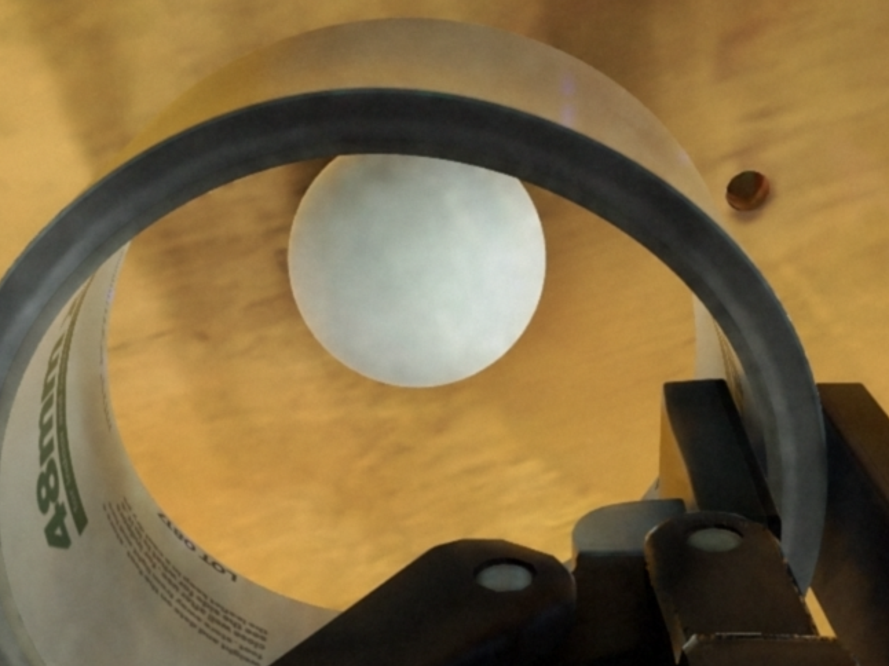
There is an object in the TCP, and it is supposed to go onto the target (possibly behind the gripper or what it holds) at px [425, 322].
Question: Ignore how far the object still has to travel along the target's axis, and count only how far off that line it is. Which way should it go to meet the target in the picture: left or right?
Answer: Right
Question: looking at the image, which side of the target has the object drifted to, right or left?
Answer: left
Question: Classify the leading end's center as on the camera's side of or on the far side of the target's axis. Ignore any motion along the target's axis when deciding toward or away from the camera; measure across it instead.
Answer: camera's side
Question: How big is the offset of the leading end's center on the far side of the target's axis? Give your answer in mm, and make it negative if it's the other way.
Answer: -5.5
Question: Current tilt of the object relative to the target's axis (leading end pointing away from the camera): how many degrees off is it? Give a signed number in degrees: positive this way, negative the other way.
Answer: 12
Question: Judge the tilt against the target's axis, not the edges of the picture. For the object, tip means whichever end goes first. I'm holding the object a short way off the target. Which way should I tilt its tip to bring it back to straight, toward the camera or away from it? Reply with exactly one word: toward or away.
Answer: toward
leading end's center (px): [398, 355]
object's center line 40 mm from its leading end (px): [379, 484]
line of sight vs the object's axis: 21 deg
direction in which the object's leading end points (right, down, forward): [-0.03, -0.35, 0.94]
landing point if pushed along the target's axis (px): [392, 293]
